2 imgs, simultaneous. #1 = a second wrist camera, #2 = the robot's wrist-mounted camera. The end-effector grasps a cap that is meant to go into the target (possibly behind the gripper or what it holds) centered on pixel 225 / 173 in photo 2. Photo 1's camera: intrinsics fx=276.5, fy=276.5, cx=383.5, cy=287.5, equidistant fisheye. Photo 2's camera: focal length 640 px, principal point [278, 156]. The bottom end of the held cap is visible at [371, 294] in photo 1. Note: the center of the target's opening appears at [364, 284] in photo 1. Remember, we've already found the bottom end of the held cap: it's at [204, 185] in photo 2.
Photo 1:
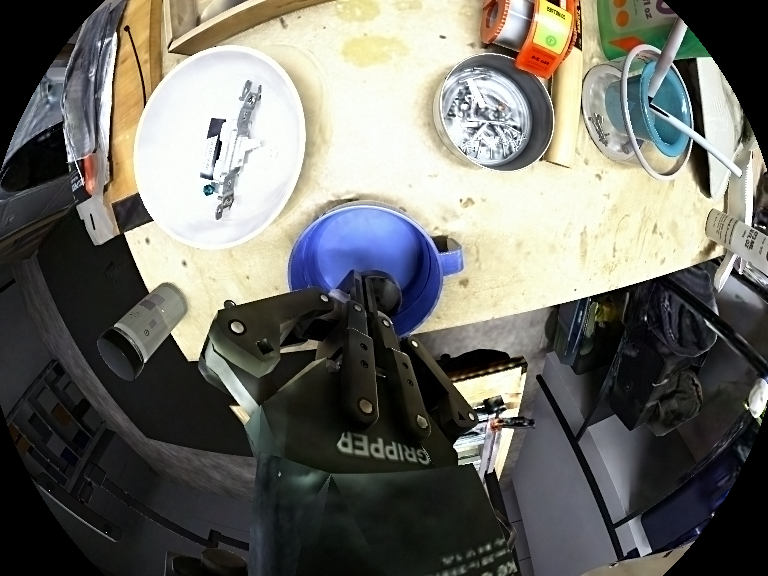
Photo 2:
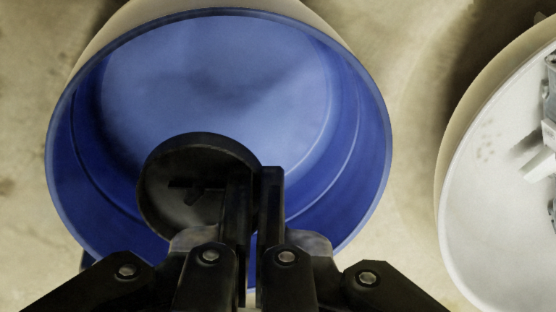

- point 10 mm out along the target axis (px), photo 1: [363, 291]
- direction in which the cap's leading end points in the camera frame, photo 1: [-0.12, -0.56, 0.82]
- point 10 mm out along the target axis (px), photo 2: [227, 192]
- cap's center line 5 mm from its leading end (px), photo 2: [202, 195]
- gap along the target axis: 6.5 mm
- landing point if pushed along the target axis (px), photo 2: [203, 173]
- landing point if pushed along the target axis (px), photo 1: [371, 289]

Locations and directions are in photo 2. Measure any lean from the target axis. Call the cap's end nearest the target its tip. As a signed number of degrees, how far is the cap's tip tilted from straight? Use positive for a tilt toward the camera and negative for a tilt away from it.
-2°

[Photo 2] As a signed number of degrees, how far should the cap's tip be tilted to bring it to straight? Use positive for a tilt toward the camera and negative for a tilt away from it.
+2°

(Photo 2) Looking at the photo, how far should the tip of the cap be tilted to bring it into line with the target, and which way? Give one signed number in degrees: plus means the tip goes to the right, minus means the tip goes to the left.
-8°

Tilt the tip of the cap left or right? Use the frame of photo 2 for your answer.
Left

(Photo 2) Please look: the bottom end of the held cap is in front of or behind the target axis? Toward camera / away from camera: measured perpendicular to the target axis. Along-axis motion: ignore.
in front

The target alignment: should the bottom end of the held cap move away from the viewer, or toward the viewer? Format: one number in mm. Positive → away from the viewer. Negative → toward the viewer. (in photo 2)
+0.8

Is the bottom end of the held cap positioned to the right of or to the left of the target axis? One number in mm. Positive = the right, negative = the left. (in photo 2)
-6.6

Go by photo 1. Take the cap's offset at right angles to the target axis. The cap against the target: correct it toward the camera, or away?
toward the camera

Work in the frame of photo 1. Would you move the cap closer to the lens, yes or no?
Yes
